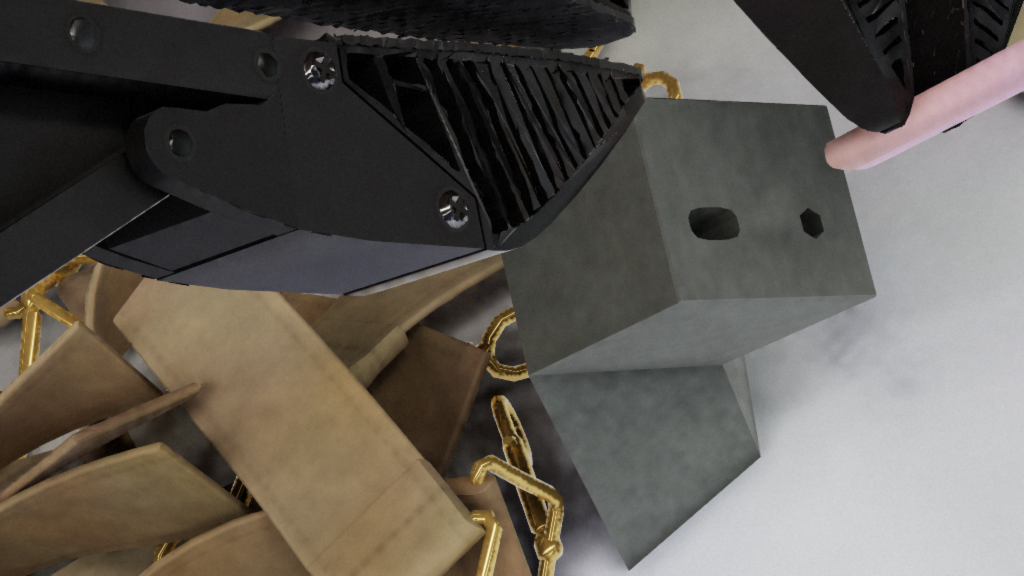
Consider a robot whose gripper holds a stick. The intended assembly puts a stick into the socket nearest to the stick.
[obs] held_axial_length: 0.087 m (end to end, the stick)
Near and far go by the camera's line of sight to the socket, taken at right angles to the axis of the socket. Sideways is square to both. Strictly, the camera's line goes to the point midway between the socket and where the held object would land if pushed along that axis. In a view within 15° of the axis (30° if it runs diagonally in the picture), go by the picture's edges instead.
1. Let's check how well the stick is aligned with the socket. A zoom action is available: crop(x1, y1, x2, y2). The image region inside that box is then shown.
crop(530, 0, 1010, 480)
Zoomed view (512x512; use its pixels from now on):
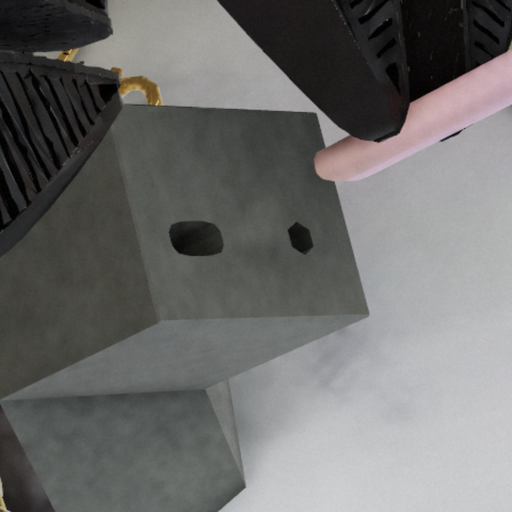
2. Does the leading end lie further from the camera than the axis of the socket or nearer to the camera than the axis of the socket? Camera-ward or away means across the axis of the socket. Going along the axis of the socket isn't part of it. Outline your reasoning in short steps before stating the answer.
Leading end at [335, 168], socket at [196, 238]
Gap along the axis ≈ 27.9 mm
Pushed straight in, it lands at [225, 225]
Its miss has a component of 31.7 px further from the camera
Scale that way ≈ 3.84 px/mm
Offset = 31.7 / 3.84 = 8.3 mm
Final answer: further
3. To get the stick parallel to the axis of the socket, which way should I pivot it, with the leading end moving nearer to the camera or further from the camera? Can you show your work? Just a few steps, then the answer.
Leading end at [335, 168]
30 mm back along its center line: [456, 105]
If it were straight, that would be at [466, 100]
The difference has a component of 10.6 px nearer to the camera
At about 3.75 px/mm, that's 10.6 / 3.75 = 2.8 mm
Its back end leans asin(2.8 / 30) = 5° that way, so its leading end points further from the camera
Final answer: nearer
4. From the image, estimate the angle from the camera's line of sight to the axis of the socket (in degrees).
47
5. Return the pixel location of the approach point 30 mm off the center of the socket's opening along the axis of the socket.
[315, 177]
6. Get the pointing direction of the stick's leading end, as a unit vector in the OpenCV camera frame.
[-0.52, 0.29, 0.80]
